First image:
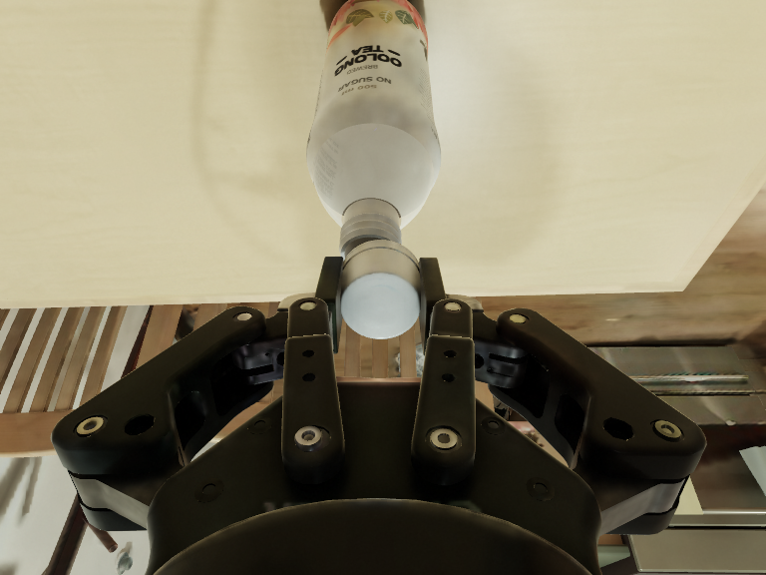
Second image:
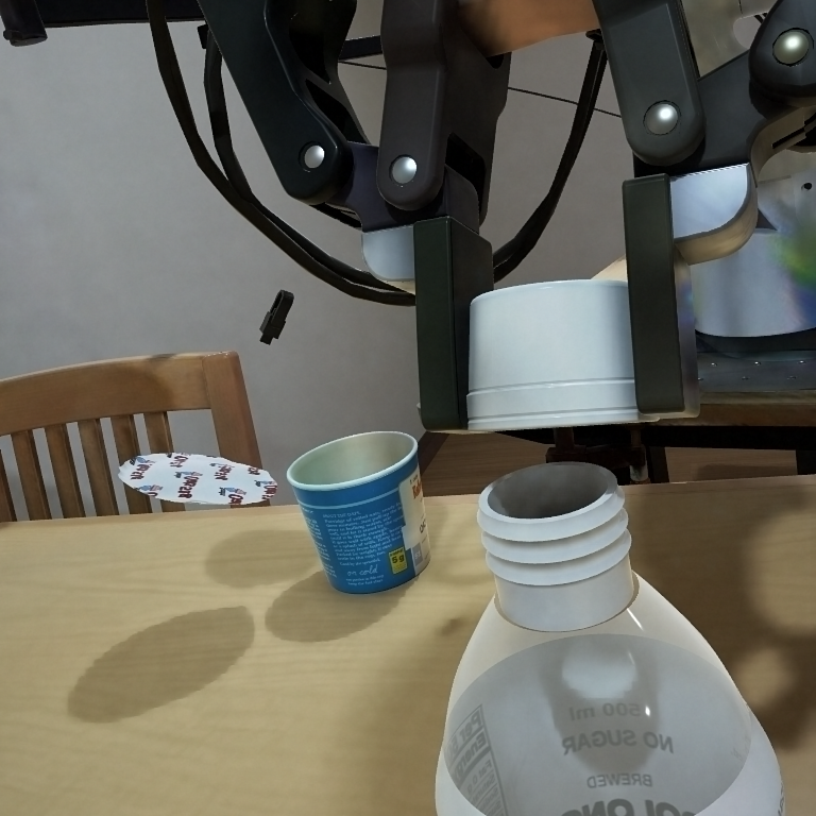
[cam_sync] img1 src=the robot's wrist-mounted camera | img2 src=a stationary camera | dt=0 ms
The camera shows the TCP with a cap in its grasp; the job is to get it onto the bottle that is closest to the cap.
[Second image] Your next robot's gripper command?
Swing the cap's tail end 7° left and 20° towards the camera, pivoting on its leading end. Shift the cap 4.7 mm left and 0.9 mm away from the camera. Then slide it straight on.
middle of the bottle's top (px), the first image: [370, 255]
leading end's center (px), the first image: [381, 276]
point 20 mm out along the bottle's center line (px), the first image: [368, 293]
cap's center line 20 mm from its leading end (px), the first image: [380, 302]
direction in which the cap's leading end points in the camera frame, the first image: [0.01, -0.51, 0.86]
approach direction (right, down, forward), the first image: [0.01, -0.79, 0.62]
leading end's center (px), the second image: [562, 426]
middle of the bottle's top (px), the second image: [546, 490]
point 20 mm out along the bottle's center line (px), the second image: [527, 386]
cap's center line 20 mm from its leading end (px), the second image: [554, 312]
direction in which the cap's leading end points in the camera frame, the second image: [0.06, 1.00, -0.03]
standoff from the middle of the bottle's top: 11.9 mm
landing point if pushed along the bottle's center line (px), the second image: [573, 488]
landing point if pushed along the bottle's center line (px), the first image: [381, 254]

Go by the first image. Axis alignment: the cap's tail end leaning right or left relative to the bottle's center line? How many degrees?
0°
